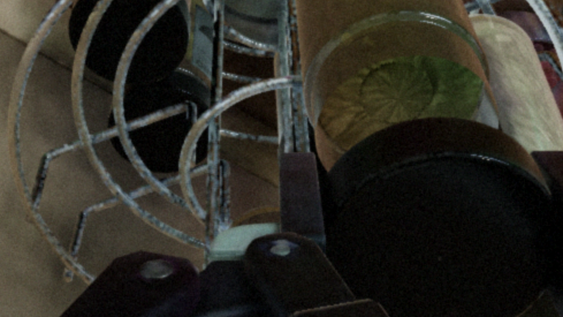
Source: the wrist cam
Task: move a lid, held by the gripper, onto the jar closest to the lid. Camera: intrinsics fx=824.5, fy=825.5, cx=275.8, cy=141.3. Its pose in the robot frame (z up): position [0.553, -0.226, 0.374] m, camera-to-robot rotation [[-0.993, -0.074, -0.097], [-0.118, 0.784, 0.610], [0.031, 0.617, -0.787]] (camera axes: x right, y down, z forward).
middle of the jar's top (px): [398, 98]
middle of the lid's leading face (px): [428, 216]
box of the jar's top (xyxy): [317, 29, 479, 160]
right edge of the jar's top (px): [479, 77]
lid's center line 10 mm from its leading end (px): [437, 249]
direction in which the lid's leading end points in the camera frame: [0.00, -0.53, 0.85]
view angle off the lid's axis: 38°
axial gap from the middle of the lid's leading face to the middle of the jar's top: 39.1 mm
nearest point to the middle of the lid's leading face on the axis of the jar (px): [428, 215]
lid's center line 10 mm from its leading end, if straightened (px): [438, 254]
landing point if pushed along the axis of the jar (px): [398, 100]

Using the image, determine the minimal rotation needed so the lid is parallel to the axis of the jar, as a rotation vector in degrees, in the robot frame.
[-6, -2, 0]

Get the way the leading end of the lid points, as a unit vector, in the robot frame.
[-0.04, 0.11, -0.99]

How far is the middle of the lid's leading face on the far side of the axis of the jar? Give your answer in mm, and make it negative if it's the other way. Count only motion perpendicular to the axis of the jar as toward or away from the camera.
+0.4

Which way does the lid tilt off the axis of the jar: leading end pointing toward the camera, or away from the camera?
away

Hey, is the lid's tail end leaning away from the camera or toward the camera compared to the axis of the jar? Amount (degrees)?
toward, 7°

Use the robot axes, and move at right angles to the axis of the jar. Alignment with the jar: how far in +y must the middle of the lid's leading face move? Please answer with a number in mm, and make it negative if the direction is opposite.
-0.4
